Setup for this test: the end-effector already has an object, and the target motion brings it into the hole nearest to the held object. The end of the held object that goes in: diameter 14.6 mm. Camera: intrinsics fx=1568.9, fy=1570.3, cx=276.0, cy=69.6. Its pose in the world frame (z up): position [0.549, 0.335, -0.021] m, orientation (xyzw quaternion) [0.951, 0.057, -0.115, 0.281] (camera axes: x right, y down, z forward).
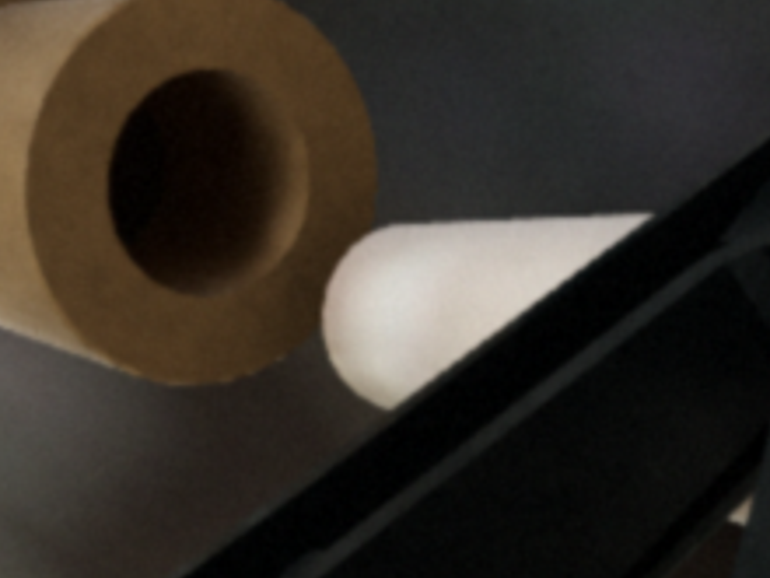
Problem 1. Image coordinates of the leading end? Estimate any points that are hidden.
(400, 315)
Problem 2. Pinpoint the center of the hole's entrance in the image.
(212, 182)
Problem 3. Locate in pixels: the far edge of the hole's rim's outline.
(308, 200)
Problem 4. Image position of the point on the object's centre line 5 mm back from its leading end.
(434, 320)
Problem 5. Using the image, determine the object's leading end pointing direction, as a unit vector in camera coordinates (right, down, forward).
[-0.41, 0.08, 0.91]
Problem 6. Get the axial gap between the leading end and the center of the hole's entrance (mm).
9.8 mm
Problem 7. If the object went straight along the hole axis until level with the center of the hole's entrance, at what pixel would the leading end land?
(327, 300)
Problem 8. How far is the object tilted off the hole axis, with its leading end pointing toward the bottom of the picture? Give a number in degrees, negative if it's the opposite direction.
2.6
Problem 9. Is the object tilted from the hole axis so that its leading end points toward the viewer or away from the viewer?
Away
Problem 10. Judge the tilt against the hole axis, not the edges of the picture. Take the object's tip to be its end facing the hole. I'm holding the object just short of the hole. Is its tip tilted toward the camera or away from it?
Away from the camera.
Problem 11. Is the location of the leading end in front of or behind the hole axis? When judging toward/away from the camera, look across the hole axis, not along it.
Behind
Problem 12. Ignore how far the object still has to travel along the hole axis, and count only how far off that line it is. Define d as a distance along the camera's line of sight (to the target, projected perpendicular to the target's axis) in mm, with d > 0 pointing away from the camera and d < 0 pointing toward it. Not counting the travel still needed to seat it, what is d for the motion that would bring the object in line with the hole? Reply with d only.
-11.7
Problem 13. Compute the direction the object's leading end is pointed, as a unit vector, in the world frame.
[-0.55, -0.58, -0.60]
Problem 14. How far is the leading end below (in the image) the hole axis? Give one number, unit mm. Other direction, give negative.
7.3
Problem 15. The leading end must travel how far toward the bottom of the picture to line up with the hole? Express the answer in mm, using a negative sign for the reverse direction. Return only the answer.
-7.3
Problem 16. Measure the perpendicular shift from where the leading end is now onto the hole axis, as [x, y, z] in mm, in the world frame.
[-9.1, 10.3, 1.4]
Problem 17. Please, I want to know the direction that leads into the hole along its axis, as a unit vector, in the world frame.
[-0.65, -0.50, -0.57]
